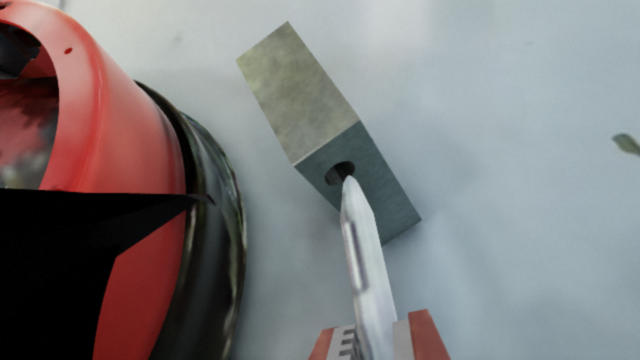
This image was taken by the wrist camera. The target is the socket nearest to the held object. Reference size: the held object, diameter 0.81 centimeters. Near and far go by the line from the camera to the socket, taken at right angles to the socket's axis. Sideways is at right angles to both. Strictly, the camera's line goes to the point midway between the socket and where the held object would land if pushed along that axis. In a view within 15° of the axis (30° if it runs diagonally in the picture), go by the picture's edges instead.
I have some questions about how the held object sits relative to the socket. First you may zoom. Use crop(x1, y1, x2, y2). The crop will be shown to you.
crop(300, 110, 460, 270)
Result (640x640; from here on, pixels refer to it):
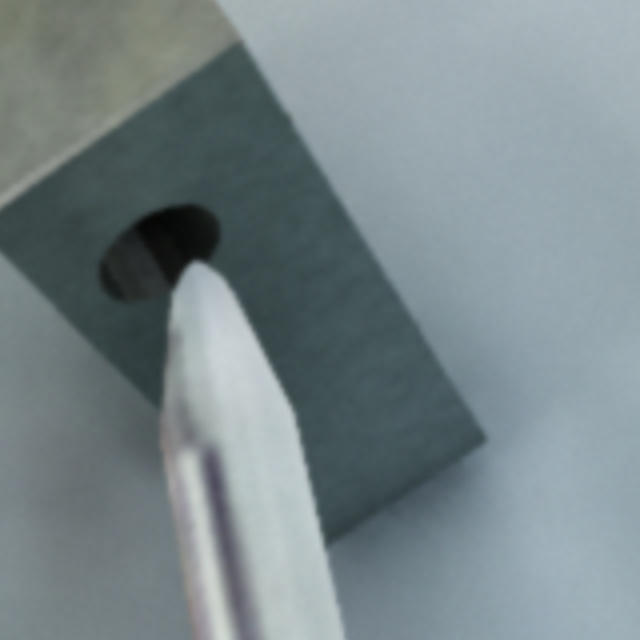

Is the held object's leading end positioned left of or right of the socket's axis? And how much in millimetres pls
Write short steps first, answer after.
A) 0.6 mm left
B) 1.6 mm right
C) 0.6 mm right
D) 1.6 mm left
Leading end at (195, 266), socket at (159, 254)
Gap along the axis ≈ 2.0 mm
Pushed straight in, it lands at (182, 245)
Its miss has a component of 23.9 px right
Scale that way ≈ 15.08 px/mm
Offset = 23.9 / 15.08 = 1.6 mm
Answer: B

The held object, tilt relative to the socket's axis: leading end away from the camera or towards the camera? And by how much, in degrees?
9° away

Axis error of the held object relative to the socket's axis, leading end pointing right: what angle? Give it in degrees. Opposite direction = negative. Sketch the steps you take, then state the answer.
Leading end at (195, 266)
20 mm back along its center line: (244, 516)
If it were straight, that would be at (345, 501)
The difference has a component of 93.2 px left
At about 17.04 px/mm, that's 93.2 / 17.04 = 5.5 mm
Its rear end leans asin(5.5 / 20) = 16° that way, so its leading end points right
Answer: +16

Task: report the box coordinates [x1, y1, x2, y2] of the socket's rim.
[98, 204, 219, 301]

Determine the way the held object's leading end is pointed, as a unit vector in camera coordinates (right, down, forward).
[-0.10, -0.73, 0.67]

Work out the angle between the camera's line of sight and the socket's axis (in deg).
54

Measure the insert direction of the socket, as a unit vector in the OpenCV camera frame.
[-0.40, -0.70, 0.59]

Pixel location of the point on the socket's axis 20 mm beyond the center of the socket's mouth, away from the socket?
(304, 485)

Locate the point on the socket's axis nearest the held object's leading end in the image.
(173, 275)

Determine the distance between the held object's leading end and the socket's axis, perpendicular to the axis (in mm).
1.7
